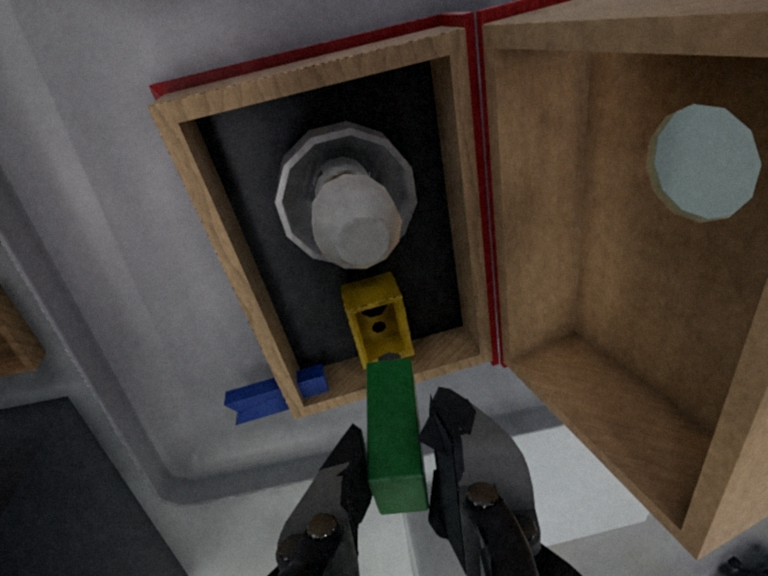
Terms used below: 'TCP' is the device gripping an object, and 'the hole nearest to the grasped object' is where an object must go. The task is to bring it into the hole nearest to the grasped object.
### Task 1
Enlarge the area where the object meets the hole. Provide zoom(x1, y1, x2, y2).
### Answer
zoom(240, 210, 530, 500)
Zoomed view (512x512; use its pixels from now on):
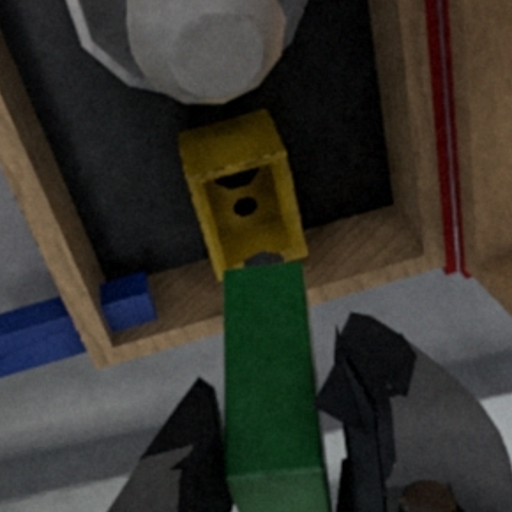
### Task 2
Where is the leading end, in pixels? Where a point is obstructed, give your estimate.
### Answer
(267, 276)
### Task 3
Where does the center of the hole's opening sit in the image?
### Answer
(250, 219)
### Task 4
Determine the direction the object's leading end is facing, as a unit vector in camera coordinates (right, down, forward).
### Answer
[-0.04, -0.67, 0.74]
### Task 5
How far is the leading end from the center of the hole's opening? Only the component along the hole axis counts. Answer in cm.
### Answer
2.31 cm
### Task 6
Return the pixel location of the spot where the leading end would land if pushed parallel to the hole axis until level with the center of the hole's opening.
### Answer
(249, 221)
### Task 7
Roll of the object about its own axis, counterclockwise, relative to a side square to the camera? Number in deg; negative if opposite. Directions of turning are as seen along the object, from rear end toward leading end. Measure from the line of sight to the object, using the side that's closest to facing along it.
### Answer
5
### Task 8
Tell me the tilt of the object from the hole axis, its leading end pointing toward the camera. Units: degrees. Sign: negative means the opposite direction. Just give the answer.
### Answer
8
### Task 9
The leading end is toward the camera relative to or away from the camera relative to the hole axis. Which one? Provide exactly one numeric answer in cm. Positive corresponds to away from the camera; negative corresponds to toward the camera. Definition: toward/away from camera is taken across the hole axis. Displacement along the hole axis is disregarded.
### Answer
0.05
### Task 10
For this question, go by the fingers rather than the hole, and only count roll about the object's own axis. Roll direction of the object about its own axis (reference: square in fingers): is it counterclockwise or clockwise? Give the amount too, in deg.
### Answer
1° clockwise
